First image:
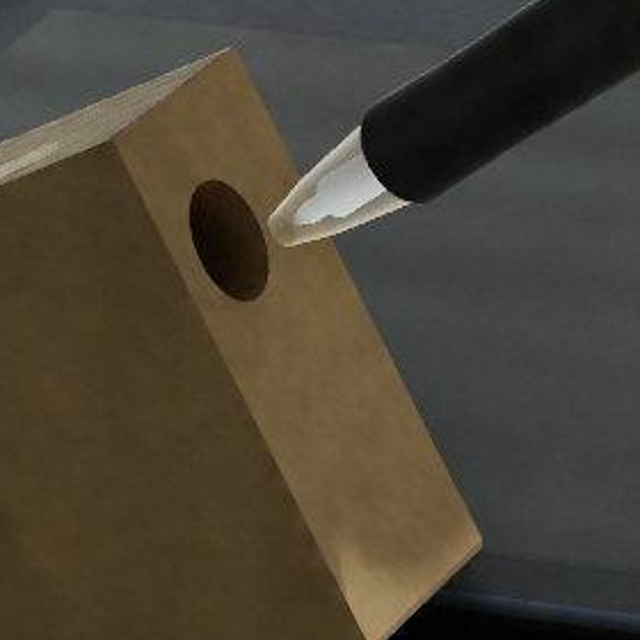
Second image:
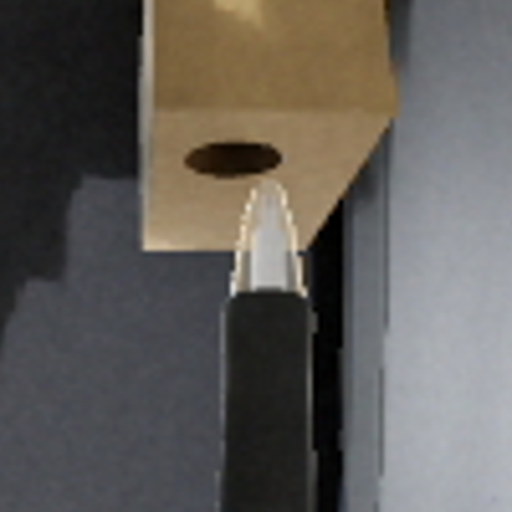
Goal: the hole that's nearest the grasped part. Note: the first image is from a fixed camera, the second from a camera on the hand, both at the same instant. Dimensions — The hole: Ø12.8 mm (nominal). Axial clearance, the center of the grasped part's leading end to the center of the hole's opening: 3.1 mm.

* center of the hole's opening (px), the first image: (229, 240)
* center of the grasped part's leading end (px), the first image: (281, 230)
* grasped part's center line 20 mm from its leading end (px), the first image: (418, 142)
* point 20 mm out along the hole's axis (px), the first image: (389, 176)
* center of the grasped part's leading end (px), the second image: (267, 187)
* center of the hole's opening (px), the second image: (233, 160)
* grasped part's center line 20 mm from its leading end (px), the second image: (268, 326)
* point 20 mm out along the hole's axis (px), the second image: (239, 307)
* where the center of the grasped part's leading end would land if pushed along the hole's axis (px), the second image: (266, 165)
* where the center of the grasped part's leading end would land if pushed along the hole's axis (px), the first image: (257, 240)
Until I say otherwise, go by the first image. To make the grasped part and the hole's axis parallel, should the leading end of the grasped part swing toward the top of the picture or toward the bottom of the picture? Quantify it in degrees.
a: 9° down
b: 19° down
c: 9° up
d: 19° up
c
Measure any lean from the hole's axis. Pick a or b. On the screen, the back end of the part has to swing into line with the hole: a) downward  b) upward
a
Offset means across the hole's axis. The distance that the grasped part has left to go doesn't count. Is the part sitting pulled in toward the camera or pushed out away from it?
Pushed out away from the camera, 4.9 mm.
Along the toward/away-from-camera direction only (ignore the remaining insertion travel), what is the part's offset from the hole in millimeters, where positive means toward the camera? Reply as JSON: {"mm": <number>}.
{"mm": -4.9}
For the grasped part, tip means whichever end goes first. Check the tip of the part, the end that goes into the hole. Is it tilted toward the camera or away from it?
Away from it
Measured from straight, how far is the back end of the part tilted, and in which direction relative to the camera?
5°, toward the camera
